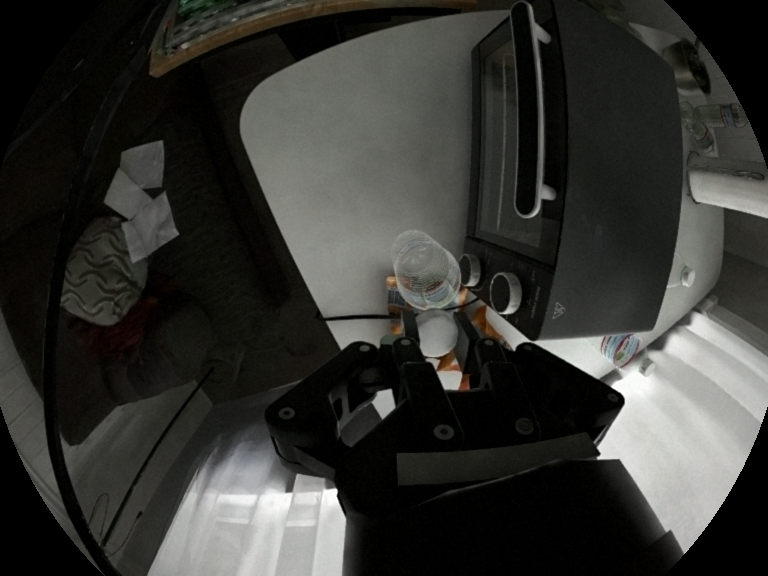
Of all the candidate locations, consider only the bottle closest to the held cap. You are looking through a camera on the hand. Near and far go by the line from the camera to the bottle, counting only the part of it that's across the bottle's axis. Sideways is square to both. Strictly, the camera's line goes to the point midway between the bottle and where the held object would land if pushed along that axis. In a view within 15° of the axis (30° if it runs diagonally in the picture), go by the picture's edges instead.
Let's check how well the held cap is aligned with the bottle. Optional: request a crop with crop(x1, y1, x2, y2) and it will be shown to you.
crop(350, 270, 470, 390)
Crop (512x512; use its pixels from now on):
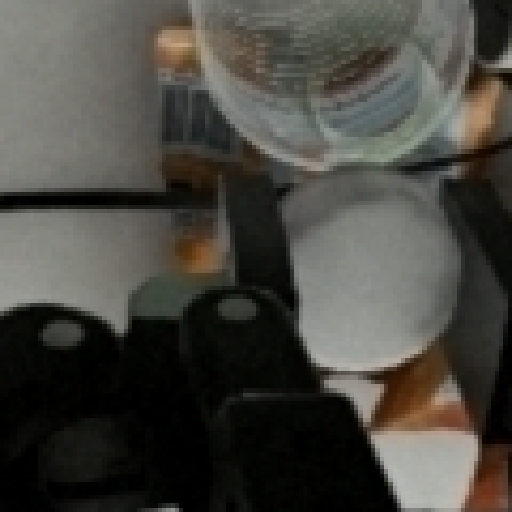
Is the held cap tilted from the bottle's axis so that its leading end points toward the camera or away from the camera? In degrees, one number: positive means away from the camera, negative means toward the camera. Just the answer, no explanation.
0
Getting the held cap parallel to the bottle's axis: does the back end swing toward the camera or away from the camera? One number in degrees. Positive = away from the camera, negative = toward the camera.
0
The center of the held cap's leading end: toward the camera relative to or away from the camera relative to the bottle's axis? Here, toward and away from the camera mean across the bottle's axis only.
toward
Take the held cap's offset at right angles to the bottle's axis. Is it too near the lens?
Yes
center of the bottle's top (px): (369, 88)
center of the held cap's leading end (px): (354, 251)
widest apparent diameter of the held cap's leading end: 194 px
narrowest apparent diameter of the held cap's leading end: 167 px
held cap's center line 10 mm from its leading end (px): (366, 287)
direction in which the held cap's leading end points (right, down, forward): [0.00, -0.34, 0.94]
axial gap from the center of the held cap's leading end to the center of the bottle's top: 69.0 mm
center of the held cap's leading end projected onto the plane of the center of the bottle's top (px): (290, 87)
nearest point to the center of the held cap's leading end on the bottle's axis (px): (462, 250)
